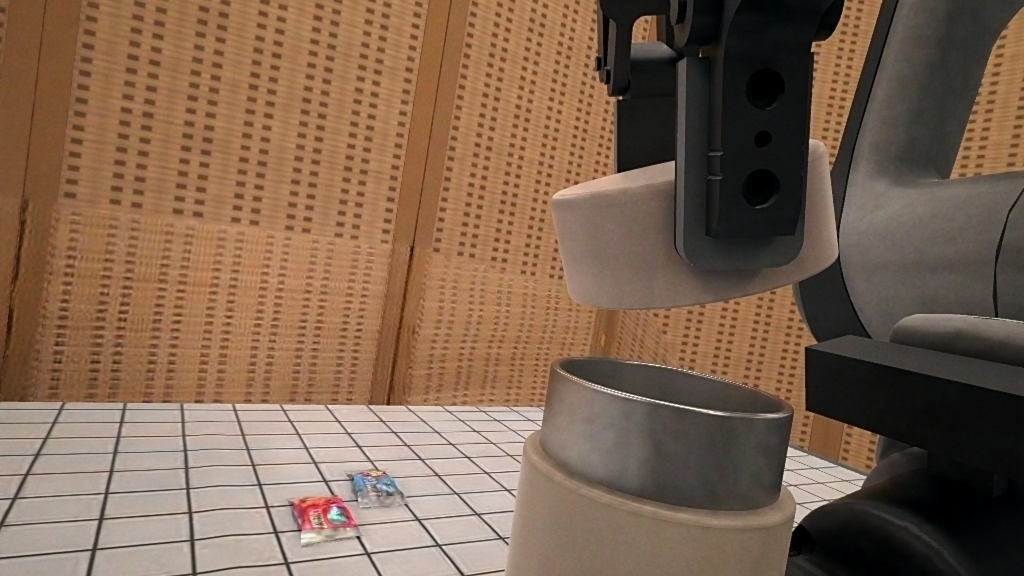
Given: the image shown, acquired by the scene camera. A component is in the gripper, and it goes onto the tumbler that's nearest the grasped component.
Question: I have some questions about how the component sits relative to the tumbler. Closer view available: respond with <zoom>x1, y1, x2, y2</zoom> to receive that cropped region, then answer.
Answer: <zoom>430, 70, 850, 490</zoom>
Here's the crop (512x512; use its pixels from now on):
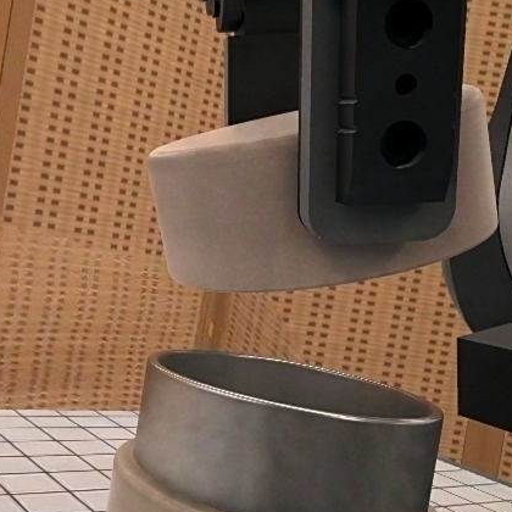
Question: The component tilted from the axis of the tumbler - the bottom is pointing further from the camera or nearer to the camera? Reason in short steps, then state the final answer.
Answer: If it were straight, the component would be seen about 92° from end-on
It's seen about 77° from end-on
Its back end leans 92 - 77 = 15° nearer to the camera, so its bottom points further from the camera
Final answer: further
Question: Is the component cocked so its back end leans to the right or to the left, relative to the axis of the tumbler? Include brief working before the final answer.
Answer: Bottom at (322, 244)
10 mm back along its center line: (314, 196)
If it were straight, that would be at (330, 195)
The difference has a component of 15.3 px to the left
At about 5.13 px/mm, that's 15.3 / 5.13 = 3.0 mm
Its back end leans asin(3.0 / 10) = 17° that way, so its bottom points to the right
Final answer: left
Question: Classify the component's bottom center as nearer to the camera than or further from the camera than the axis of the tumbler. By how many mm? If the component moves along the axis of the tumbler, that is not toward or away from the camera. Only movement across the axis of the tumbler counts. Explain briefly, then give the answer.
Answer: Bottom at (322, 244), tumbler at (289, 379)
Gap along the axis ≈ 27.4 mm
Pushed straight on, it lands at (301, 376)
Its miss has a component of 5.1 px further from the camera
Scale that way ≈ 0.73 px/mm
Offset = 5.1 / 0.73 = 7.0 mm
Final answer: further, 7.0 mm
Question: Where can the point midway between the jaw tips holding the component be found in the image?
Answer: (310, 201)
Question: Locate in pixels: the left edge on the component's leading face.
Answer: (172, 265)
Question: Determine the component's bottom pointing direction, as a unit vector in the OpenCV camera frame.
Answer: [0.22, 0.96, 0.20]
